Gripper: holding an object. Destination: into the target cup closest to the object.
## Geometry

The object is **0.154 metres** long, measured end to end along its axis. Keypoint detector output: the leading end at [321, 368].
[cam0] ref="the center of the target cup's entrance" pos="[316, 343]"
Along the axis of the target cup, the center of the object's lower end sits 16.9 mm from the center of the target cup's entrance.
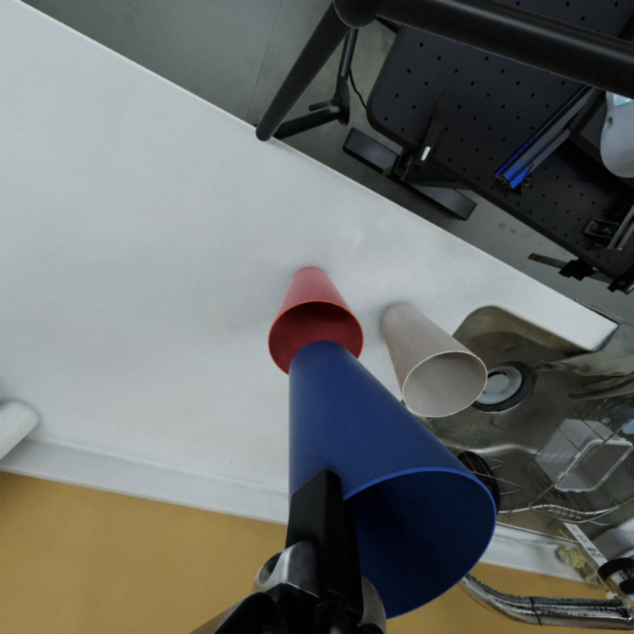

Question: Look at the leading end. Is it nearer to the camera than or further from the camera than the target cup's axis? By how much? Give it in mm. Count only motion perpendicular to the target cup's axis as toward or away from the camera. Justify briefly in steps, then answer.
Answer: Leading end at [321, 368], target cup at [316, 343]
Gap along the axis ≈ 16.9 mm
Pushed straight in, it lands at [319, 358]
Its miss has a component of 14.4 px further from the camera
Scale that way ≈ 0.86 px/mm
Offset = 14.4 / 0.86 = 16.7 mm
Answer: Further, 16.7 mm

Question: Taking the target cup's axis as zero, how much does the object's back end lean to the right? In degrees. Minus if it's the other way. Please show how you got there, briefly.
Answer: Leading end at [321, 368]
50 mm back along its center line: [334, 401]
If it were straight, that would be at [325, 409]
The difference has a component of 10.0 px to the right
At about 1.32 px/mm, that's 10.0 / 1.32 = 7.6 mm
Its back end leans asin(7.6 / 50) = 9° that way, so its leading end points to the left
Answer: 9

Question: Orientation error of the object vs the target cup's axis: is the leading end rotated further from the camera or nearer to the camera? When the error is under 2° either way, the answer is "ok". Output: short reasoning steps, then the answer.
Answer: Leading end at [321, 368]
50 mm back along its center line: [334, 401]
If it were straight, that would be at [325, 409]
The difference has a component of 5.9 px nearer to the camera
At about 0.98 px/mm, that's 5.9 / 0.98 = 6.0 mm
Its back end leans asin(6.0 / 50) = 7° that way, so its leading end points further from the camera
Answer: Further
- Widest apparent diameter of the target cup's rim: 93 px
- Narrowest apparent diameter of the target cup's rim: 79 px
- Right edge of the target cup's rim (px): [362, 339]
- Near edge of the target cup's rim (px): [311, 301]
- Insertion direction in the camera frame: [-0.05, -0.46, 0.89]
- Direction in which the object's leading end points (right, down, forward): [-0.19, -0.32, 0.93]
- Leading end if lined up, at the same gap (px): [317, 354]
